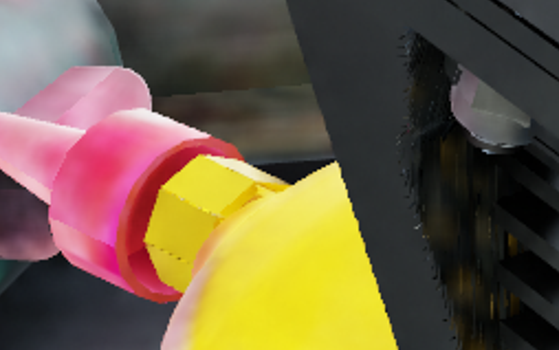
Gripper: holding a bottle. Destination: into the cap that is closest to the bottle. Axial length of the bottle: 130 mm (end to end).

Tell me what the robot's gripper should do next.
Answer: It's lined up and straight, so guide it straight in.
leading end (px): [199, 220]
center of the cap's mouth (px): [184, 220]
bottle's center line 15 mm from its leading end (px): [294, 266]
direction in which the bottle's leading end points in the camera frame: [-0.63, -0.35, 0.69]
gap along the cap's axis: 2.2 mm
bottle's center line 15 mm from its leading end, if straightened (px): [293, 266]
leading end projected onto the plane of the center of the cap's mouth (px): [186, 214]
